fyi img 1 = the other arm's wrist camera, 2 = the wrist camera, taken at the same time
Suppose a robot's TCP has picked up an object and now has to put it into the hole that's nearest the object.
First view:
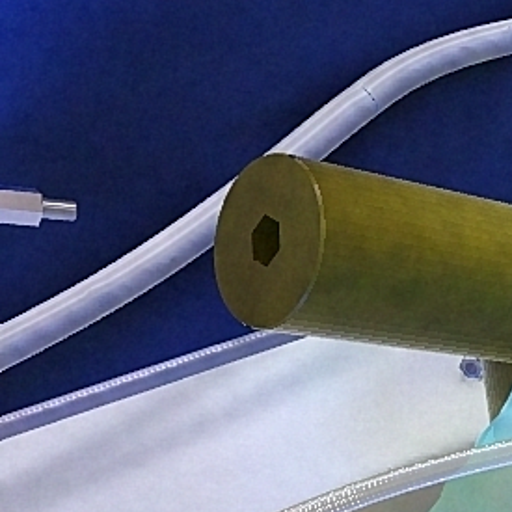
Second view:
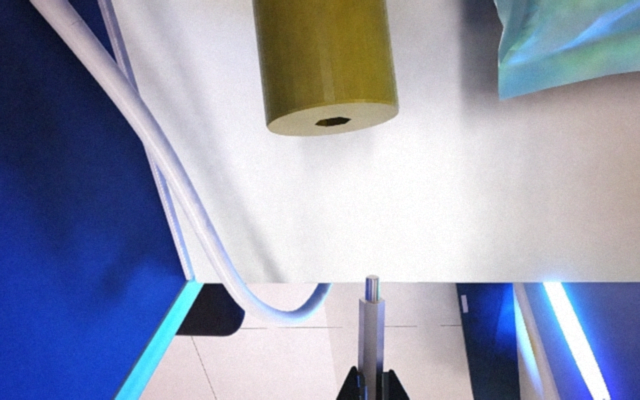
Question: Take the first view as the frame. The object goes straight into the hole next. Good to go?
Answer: Not yet. Swing the object's back end 5 degrees up in the image and 10 degrees toward the camera, pivoting on its leading end. Shift the object 0.005 m away from the camera. Then guide it straight in.
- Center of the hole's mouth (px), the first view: (265, 240)
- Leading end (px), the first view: (74, 211)
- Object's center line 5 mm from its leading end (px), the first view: (37, 207)
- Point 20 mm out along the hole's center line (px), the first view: (150, 220)
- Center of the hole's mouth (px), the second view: (332, 122)
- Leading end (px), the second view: (372, 276)
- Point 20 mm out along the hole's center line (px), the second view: (343, 212)
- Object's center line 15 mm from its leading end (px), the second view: (371, 343)
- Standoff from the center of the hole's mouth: 0.034 m
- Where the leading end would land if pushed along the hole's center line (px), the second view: (353, 118)
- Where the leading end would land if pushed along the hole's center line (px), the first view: (281, 247)
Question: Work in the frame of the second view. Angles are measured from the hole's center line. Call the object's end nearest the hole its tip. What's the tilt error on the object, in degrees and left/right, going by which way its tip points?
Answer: 8° right
